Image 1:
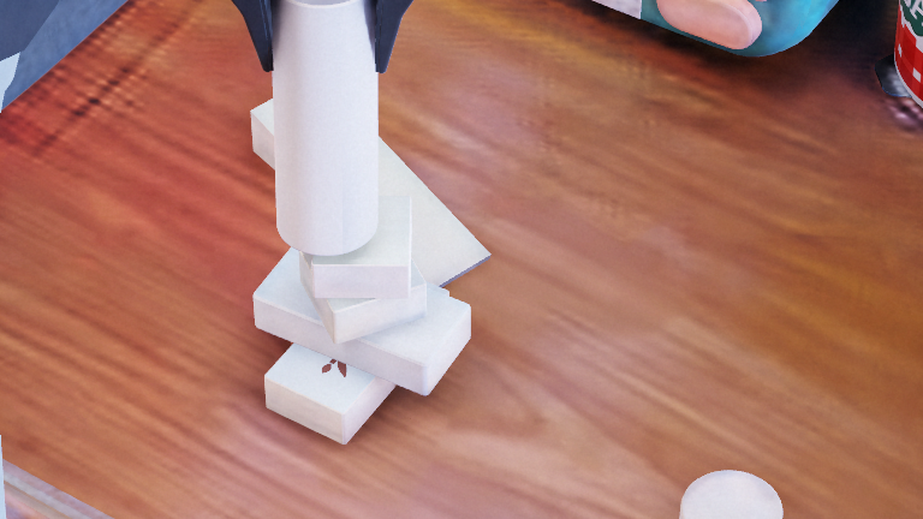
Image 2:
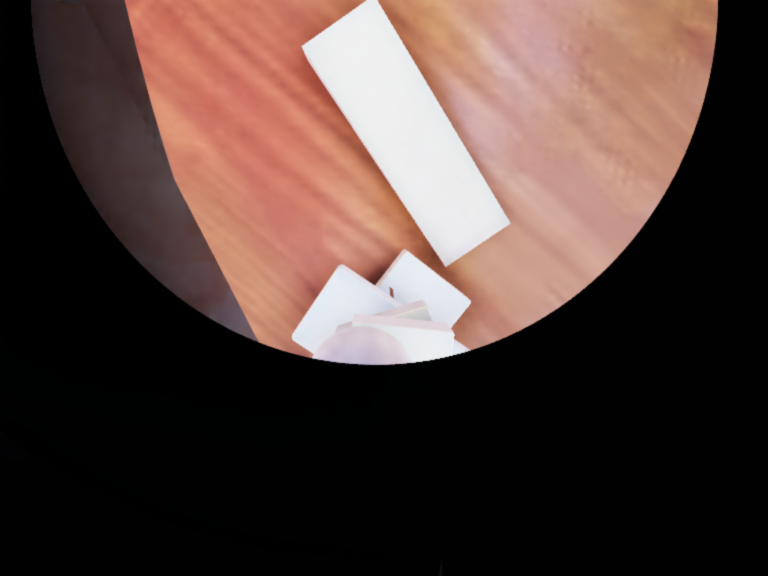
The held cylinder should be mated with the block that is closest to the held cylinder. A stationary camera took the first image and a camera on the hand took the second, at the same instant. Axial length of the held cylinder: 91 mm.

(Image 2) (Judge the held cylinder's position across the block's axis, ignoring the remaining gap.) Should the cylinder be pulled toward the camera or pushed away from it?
pushed

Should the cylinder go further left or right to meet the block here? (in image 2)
right

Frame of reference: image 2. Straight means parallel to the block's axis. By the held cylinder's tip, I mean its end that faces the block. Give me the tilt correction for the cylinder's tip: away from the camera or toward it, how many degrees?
Toward the camera, 5°
